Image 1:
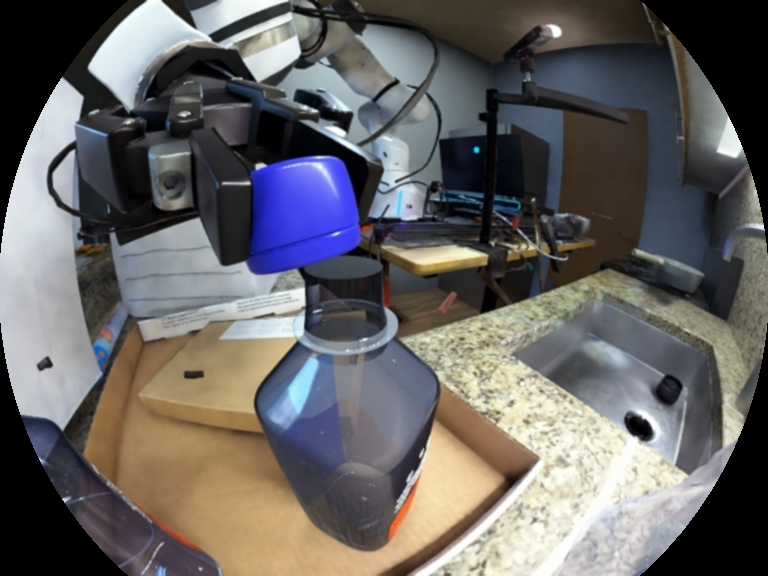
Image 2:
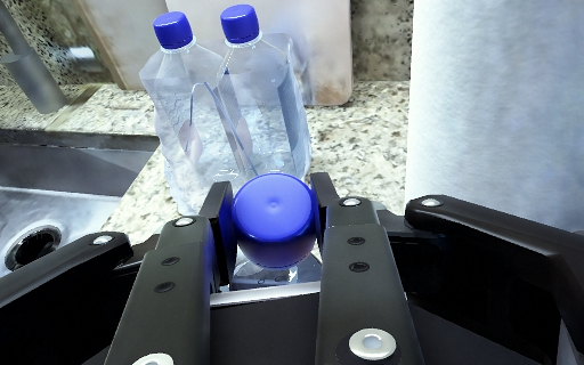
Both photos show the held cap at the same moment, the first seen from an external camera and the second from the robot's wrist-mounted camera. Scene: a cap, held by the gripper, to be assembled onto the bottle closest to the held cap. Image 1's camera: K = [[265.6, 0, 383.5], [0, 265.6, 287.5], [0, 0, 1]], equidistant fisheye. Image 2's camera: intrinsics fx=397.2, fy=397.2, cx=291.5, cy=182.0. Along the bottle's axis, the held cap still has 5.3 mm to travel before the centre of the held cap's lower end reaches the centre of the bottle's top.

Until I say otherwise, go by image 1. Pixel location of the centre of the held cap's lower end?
(305, 255)
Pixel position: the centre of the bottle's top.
(343, 265)
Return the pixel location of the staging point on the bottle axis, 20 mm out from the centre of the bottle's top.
(343, 195)
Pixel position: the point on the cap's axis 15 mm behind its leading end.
(291, 197)
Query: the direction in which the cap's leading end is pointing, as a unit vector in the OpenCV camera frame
[0.19, 0.93, 0.33]
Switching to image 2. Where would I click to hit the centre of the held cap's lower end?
(277, 235)
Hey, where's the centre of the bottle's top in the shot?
(247, 249)
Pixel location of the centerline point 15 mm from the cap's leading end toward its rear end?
(274, 215)
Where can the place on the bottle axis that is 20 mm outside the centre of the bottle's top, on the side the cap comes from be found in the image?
(234, 217)
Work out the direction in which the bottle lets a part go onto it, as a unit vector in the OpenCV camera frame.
[0.17, 0.70, 0.70]
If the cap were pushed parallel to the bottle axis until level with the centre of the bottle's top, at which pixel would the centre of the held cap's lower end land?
(280, 243)
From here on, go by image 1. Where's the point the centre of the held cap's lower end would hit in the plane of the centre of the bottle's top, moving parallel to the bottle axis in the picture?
(306, 275)
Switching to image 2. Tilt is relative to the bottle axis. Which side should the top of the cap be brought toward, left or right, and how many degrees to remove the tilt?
Left, 4°
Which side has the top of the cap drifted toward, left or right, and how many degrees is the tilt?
Right, 4°
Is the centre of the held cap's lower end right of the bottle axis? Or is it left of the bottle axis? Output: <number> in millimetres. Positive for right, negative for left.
12
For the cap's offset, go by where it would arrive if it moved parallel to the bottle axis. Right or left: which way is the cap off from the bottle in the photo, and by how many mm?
Right, 12 mm
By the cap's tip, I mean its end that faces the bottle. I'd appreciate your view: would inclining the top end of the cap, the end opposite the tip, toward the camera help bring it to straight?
No
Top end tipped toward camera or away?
toward
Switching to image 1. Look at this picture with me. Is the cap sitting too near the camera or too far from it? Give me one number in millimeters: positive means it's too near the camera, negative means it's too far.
+8 mm
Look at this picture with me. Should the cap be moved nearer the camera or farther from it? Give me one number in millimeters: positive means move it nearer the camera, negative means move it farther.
-8 mm
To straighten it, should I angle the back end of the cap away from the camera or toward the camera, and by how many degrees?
Toward the camera, 5 degrees
